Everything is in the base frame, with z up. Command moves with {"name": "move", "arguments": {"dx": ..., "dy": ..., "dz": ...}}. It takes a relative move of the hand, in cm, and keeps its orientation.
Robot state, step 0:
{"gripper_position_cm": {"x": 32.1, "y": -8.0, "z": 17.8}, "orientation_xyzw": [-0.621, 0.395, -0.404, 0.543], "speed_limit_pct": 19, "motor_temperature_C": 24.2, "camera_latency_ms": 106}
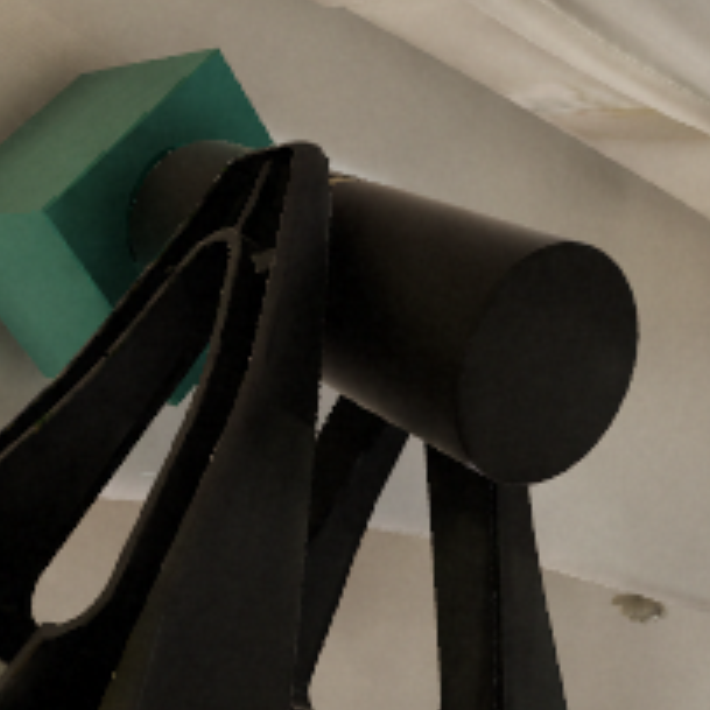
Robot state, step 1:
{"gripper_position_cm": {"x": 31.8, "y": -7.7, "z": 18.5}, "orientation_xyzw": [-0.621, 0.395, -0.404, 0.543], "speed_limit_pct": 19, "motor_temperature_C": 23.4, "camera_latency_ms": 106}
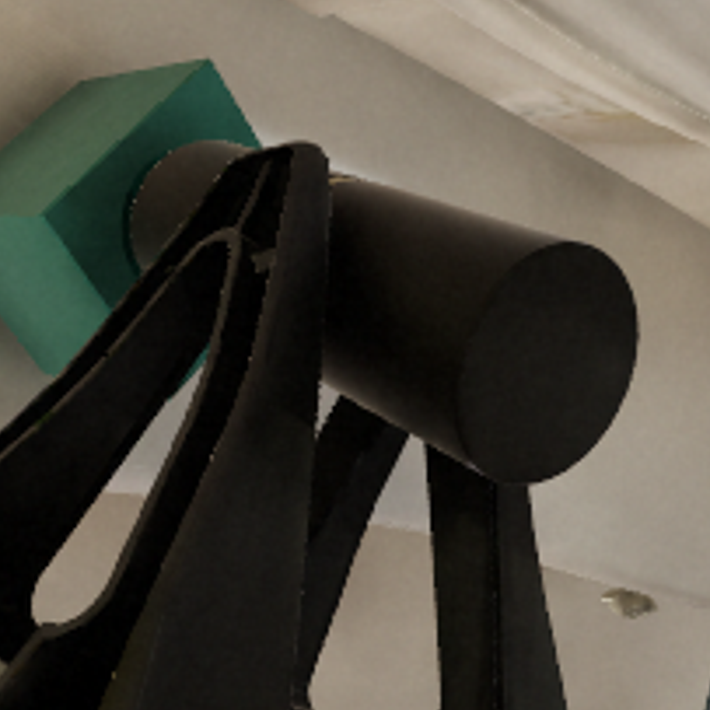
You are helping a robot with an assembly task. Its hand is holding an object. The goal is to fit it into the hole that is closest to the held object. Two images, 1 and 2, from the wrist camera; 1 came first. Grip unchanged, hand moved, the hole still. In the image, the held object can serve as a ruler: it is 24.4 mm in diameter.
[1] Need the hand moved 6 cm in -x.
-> {"name": "move", "arguments": {"dx": -6.0, "dy": 0.0, "dz": 0.0}}
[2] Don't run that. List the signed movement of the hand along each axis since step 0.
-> {"x": -0.3, "y": 0.3, "z": 0.7}
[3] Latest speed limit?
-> 19%
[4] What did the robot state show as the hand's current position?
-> {"x": 31.8, "y": -7.7, "z": 18.5}
